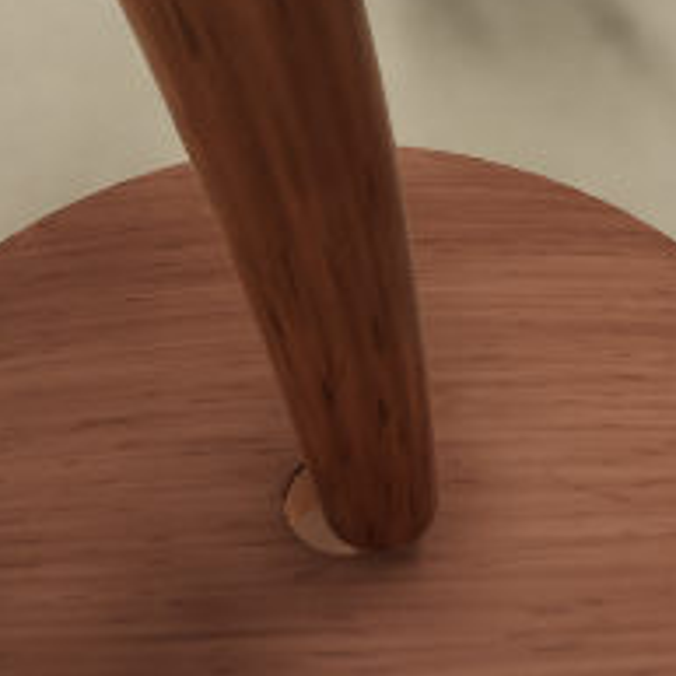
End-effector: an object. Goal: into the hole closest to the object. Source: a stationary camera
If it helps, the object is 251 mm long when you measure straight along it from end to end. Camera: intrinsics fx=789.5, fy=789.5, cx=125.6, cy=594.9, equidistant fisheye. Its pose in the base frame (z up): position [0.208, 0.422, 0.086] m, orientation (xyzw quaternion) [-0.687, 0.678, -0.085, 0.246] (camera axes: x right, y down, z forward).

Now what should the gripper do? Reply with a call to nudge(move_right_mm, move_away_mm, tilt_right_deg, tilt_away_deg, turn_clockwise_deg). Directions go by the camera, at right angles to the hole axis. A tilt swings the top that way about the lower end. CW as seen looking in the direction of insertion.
nudge(-3.6, 2.5, 8, 4, 0)

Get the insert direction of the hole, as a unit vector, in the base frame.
[0.00, 0.00, -1.00]

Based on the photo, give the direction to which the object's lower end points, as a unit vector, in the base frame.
[0.05, -0.16, -0.99]

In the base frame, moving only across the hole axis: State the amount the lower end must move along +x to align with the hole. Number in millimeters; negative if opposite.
3

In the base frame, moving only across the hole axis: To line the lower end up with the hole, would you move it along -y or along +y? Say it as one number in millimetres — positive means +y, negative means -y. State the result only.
3

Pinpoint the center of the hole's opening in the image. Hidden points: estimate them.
(344, 499)

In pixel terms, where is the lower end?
(379, 501)

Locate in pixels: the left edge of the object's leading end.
(320, 501)

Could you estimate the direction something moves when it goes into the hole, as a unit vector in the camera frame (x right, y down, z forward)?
[0.22, 0.45, 0.86]

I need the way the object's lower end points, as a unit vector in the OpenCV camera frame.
[0.37, 0.40, 0.84]

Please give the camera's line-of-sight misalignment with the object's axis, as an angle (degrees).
31

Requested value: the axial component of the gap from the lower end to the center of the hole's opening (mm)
4

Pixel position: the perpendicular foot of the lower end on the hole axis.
(345, 478)

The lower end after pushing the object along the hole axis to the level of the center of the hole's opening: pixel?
(377, 521)

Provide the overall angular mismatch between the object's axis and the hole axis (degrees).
9

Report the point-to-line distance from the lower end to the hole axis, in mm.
4
